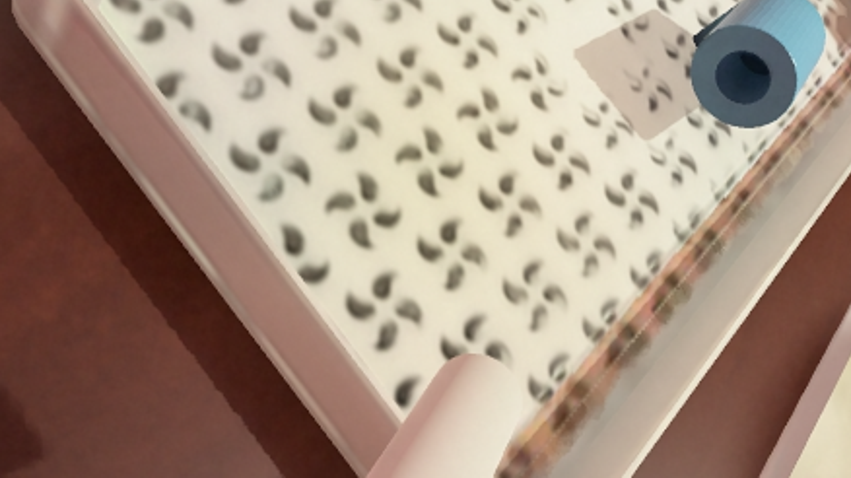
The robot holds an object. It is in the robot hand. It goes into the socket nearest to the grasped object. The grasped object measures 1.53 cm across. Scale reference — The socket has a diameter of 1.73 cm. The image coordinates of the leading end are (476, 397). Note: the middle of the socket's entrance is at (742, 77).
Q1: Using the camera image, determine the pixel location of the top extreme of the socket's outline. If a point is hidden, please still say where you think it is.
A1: (744, 51)

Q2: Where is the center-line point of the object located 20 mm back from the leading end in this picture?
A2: (442, 459)

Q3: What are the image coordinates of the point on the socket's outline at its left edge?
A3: (715, 73)

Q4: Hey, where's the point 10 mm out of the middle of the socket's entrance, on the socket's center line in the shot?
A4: (734, 88)

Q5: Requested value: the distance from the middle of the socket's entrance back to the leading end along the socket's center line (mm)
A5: 176 mm

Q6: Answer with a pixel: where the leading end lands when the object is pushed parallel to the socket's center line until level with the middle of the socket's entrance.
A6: (742, 68)

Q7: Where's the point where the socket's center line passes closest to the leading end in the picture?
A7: (479, 413)

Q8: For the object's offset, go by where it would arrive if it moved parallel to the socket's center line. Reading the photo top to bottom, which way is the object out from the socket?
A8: Toward the top

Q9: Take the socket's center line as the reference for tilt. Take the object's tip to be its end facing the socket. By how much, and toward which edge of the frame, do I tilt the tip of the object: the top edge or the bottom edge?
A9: 11° toward the top edge

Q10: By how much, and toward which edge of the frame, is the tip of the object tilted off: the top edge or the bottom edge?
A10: 11° toward the bottom edge

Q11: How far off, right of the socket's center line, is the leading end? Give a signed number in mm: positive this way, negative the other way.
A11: 0
